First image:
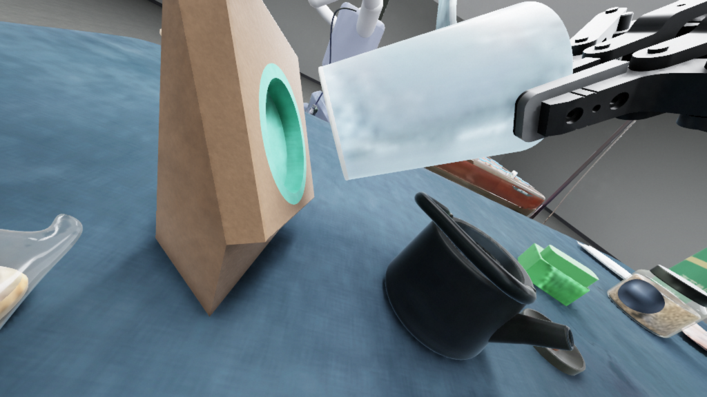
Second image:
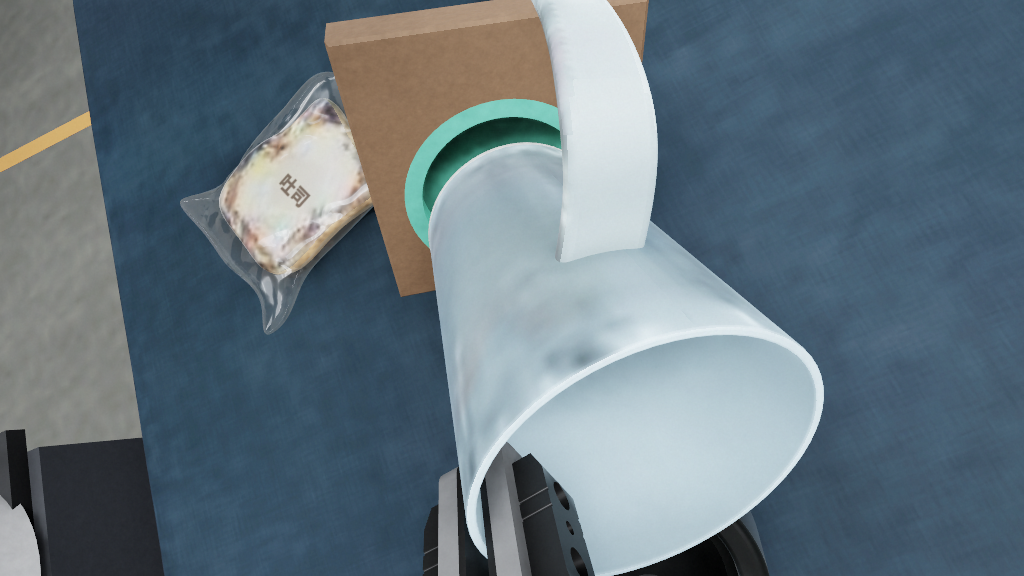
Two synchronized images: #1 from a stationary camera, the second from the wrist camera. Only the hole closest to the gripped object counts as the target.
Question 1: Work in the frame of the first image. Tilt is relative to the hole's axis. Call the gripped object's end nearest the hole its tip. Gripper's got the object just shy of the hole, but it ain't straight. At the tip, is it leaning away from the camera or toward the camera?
Toward

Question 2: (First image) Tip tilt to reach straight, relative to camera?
4° away from the camera.

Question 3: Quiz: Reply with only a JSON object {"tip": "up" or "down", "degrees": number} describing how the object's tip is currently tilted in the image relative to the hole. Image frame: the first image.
{"tip": "down", "degrees": 8}

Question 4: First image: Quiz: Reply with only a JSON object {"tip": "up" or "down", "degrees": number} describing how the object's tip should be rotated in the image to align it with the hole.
{"tip": "up", "degrees": 8}

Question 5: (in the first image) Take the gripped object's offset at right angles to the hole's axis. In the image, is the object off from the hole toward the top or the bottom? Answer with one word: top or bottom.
top

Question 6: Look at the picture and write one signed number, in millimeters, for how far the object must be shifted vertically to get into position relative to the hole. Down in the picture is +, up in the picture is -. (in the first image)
+3.9 mm
